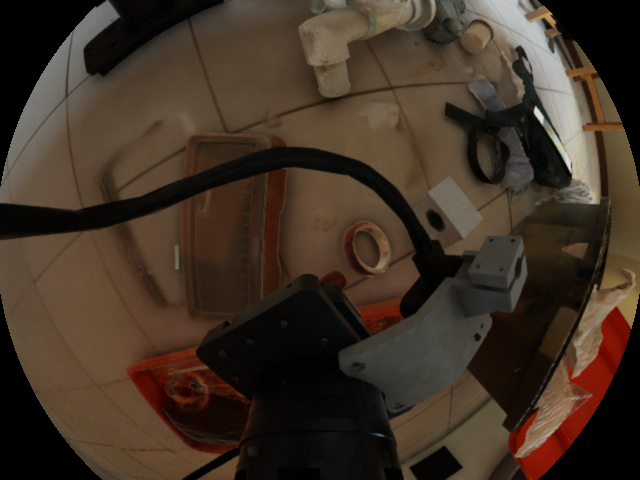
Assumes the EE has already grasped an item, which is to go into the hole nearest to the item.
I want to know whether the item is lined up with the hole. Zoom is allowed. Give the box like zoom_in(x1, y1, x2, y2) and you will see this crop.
zoom_in(330, 170, 510, 350)
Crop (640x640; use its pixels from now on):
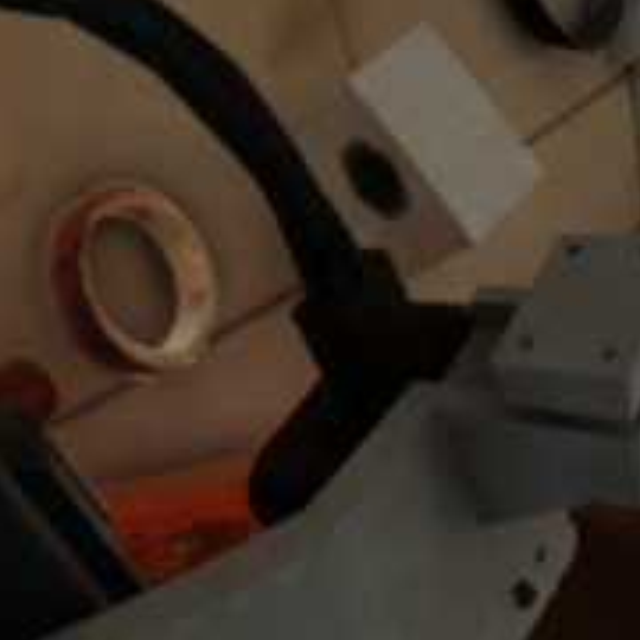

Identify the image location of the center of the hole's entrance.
(374, 180)

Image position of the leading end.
(46, 374)

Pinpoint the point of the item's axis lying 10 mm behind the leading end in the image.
(13, 401)

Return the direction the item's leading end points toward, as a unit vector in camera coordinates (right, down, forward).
[0.78, -0.62, 0.13]

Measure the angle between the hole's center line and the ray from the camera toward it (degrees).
56.6 deg

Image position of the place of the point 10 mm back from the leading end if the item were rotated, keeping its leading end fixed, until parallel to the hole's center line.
(11, 398)

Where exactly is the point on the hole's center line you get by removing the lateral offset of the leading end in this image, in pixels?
(71, 409)

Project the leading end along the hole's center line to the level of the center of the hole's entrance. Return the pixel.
(351, 150)
